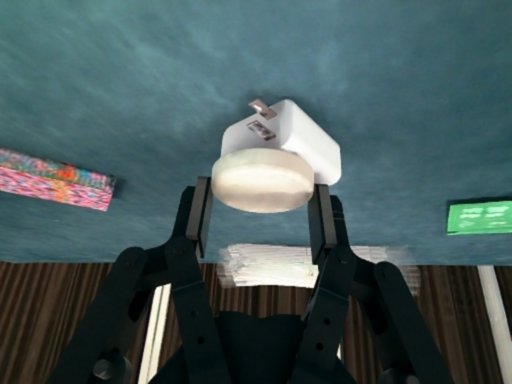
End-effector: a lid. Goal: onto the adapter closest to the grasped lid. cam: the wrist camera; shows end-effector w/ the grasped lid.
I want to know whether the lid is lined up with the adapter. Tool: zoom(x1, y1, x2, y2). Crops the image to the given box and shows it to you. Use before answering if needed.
zoom(130, 50, 370, 290)
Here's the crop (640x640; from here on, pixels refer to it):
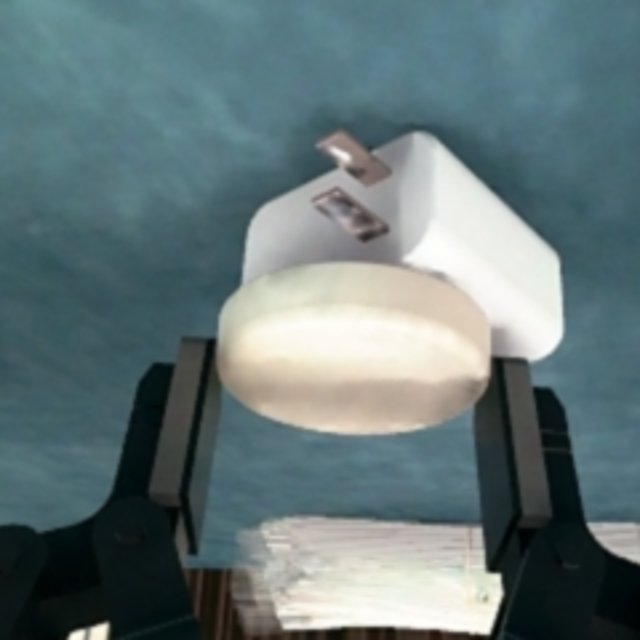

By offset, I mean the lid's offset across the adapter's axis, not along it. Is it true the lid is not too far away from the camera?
Yes

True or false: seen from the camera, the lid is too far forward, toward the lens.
True
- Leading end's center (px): (354, 334)
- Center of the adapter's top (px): (402, 340)
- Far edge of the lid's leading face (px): (355, 389)
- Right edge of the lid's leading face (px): (489, 339)
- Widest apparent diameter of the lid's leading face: 271 px
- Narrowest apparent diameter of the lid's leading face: 129 px
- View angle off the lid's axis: 62°
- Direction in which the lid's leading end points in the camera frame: [0.05, -0.90, 0.42]
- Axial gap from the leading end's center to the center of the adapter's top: 2.1 mm
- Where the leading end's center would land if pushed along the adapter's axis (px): (354, 325)
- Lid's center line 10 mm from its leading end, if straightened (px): (351, 379)
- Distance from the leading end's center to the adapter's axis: 11.9 mm
